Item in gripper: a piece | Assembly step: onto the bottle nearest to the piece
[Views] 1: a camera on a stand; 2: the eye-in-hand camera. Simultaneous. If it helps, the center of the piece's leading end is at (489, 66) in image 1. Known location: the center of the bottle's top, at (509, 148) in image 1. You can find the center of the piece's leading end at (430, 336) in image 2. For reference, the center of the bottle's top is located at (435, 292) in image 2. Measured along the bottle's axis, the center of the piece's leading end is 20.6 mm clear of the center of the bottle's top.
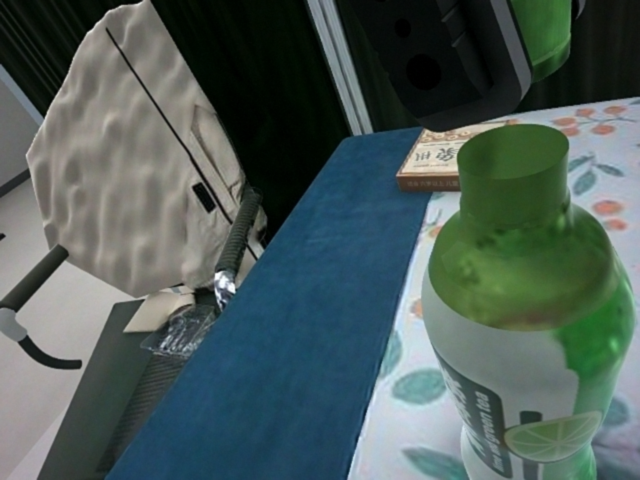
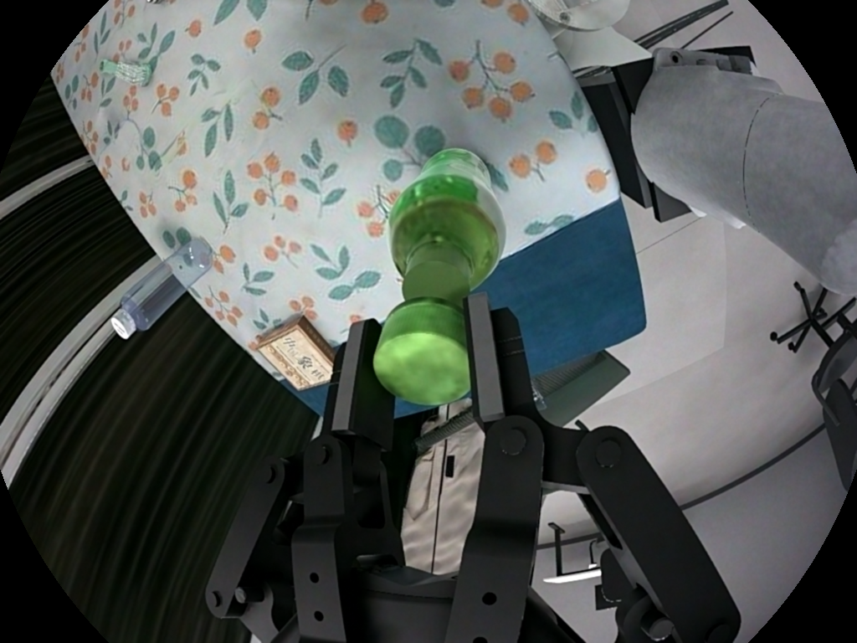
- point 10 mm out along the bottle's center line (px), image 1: (507, 111)
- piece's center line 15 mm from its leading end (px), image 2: (424, 369)
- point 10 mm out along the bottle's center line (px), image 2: (432, 307)
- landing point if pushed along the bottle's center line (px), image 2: (436, 300)
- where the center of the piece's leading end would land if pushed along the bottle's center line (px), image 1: (496, 146)

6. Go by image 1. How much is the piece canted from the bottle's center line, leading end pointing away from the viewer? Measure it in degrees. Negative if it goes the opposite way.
+1.1

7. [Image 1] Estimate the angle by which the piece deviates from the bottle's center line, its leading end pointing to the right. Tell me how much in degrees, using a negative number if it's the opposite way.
-0.8

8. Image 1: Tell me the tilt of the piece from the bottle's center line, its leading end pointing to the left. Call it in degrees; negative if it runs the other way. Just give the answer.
+0.8

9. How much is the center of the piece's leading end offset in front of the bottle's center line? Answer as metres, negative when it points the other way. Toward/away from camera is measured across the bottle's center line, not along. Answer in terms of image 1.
-0.0021

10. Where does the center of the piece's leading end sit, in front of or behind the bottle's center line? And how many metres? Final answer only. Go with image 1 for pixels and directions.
behind, 0.0021 m
